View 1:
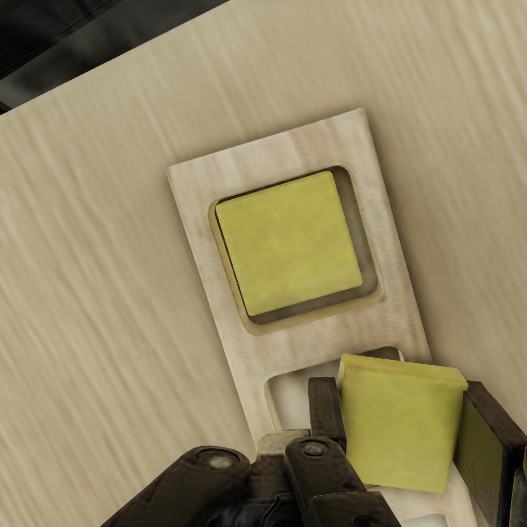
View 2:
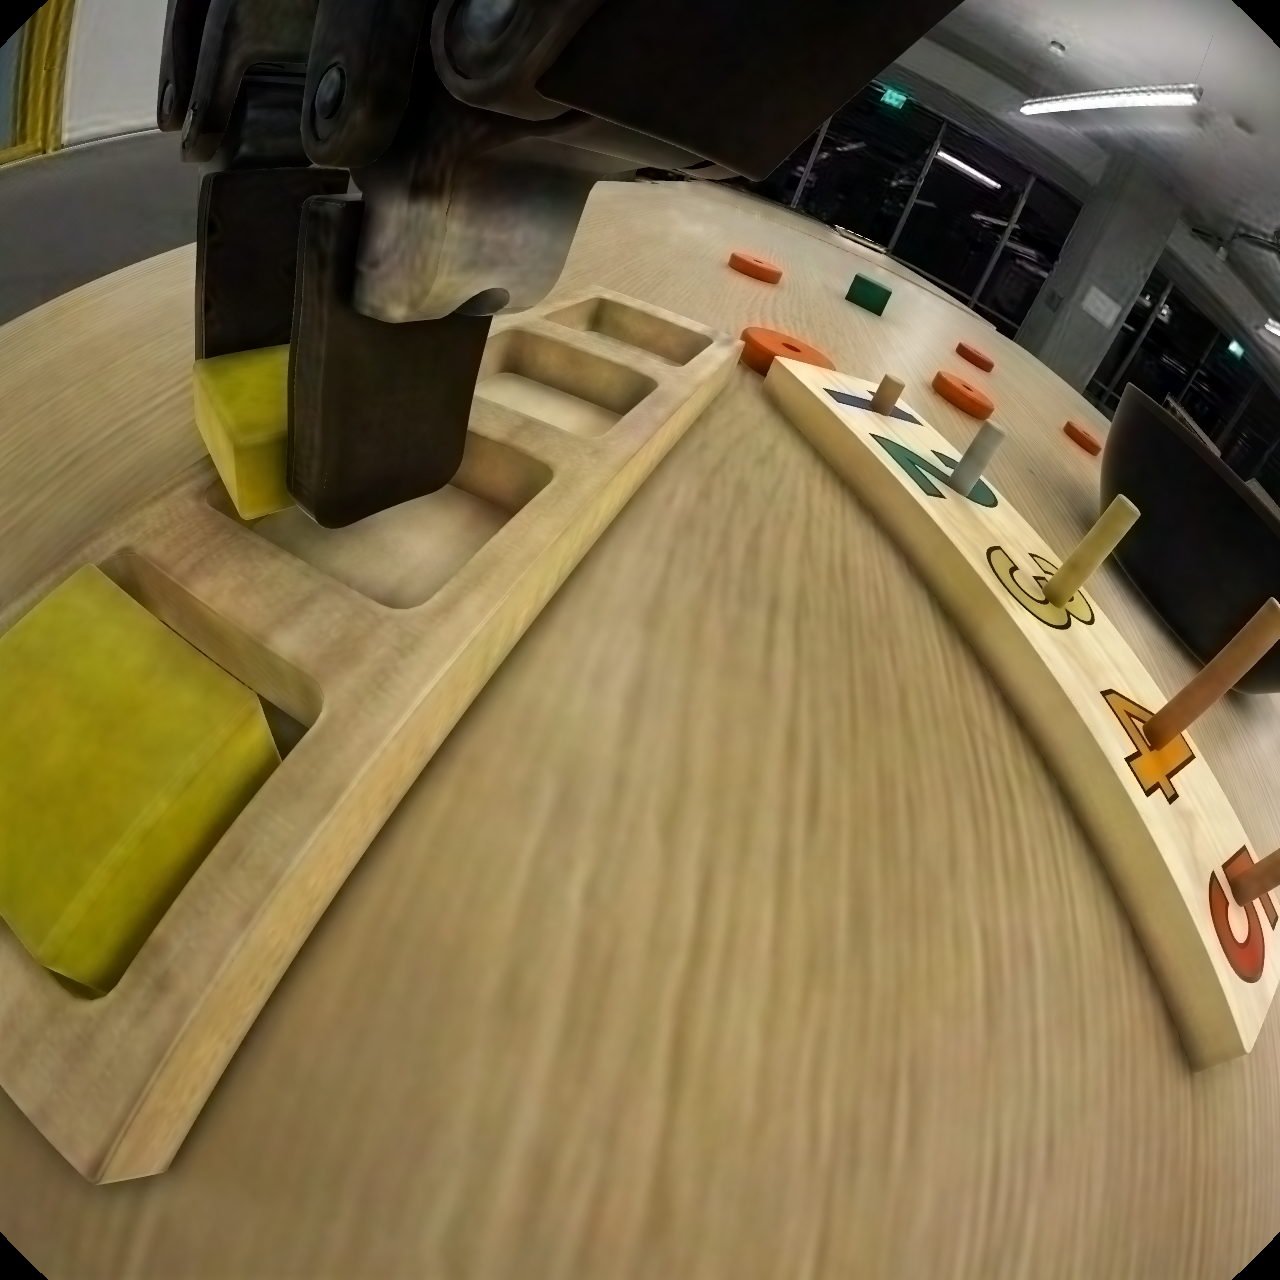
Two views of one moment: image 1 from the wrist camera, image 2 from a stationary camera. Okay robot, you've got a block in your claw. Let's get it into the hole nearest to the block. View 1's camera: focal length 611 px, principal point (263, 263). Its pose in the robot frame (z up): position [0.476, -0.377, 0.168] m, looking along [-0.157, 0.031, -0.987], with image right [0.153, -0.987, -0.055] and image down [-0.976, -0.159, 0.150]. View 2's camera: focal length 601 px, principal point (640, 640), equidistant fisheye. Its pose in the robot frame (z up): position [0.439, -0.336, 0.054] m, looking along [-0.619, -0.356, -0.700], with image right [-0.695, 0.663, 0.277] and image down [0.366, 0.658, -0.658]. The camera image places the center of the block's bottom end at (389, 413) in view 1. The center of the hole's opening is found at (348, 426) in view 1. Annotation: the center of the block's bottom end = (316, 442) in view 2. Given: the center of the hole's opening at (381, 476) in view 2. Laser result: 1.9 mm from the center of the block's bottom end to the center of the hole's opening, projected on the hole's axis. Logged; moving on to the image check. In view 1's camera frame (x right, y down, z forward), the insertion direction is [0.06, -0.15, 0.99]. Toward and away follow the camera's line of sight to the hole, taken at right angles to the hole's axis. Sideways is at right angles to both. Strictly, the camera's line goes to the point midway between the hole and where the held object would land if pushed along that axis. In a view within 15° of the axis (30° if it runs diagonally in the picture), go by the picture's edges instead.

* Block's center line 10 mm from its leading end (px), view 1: (396, 431)
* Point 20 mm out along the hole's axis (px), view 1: (355, 459)
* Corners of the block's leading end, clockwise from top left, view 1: (341, 351), (458, 367), (435, 472), (323, 458)
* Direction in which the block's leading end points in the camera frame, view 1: [0.02, -0.22, 0.98]
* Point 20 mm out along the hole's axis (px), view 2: (388, 343)
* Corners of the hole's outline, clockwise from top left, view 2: (191, 494), (369, 391), (564, 470), (409, 619)
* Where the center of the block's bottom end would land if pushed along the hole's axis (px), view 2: (317, 454)
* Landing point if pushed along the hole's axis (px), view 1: (388, 410)

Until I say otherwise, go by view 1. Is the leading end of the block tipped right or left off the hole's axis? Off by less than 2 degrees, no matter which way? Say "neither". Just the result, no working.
neither

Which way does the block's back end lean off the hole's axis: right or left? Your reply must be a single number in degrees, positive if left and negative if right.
-1

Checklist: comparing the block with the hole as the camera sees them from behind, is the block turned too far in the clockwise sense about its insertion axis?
Yes

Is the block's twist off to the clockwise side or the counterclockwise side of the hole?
clockwise

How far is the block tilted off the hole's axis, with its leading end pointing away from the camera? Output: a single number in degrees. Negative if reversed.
-4

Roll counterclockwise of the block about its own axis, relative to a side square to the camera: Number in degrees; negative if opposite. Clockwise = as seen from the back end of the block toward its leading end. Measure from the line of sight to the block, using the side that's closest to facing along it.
-30

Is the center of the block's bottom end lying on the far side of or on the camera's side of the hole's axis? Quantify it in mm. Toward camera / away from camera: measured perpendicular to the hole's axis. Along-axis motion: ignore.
Camera's side, 1.4 mm

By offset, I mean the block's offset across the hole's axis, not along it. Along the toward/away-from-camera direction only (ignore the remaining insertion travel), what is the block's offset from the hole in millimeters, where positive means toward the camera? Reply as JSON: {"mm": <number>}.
{"mm": 1.4}
